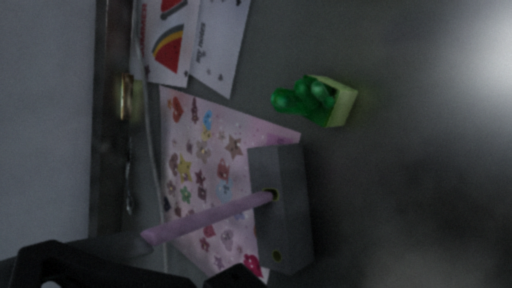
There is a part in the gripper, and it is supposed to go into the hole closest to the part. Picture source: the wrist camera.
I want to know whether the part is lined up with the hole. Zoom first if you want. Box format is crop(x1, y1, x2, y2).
crop(200, 150, 300, 250)
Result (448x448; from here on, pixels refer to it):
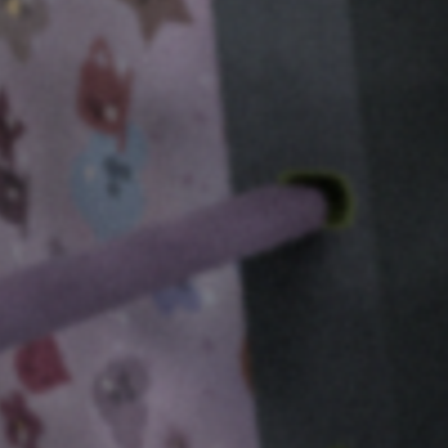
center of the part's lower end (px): [300, 204]
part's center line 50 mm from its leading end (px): [101, 274]
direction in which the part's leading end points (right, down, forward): [0.63, -0.09, 0.77]
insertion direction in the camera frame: [0.70, -0.09, 0.71]
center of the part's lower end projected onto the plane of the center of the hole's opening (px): [307, 202]
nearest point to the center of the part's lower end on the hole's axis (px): [307, 201]
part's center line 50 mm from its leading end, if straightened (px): [82, 270]
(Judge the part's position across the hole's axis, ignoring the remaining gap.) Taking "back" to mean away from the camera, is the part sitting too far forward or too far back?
too far back
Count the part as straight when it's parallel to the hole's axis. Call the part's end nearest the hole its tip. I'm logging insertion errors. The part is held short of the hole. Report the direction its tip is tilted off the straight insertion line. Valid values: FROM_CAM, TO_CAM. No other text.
FROM_CAM
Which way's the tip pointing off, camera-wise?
Away from the camera.
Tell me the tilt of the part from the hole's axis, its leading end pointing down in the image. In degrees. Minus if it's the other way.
-1
